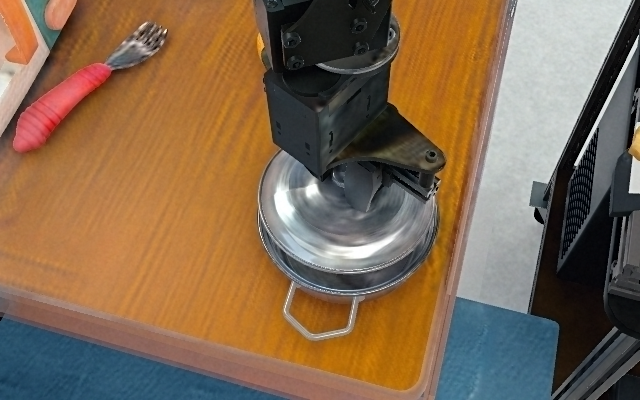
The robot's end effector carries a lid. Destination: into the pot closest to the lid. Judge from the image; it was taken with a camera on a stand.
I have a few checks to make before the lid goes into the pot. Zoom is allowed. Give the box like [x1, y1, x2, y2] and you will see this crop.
[230, 70, 520, 360]
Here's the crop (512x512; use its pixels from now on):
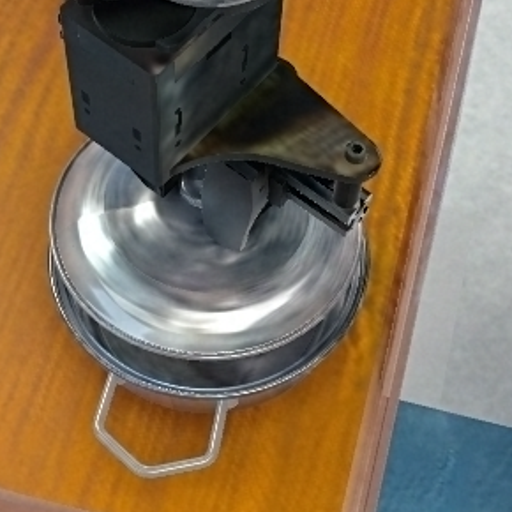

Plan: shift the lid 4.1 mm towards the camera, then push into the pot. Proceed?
Not yet. Tilt the lid's back end 2 degrees towards the camera, pivoting on its lower end. Then make that move, and push it straight in.
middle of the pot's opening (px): [207, 249]
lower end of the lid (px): [208, 224]
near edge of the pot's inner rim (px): [208, 394]
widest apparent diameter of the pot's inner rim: 310 px
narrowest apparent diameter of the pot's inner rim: 269 px
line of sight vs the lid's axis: 33 degrees
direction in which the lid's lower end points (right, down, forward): [0.01, 0.54, 0.84]
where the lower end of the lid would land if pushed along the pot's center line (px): [208, 238]
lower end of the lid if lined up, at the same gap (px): [207, 235]
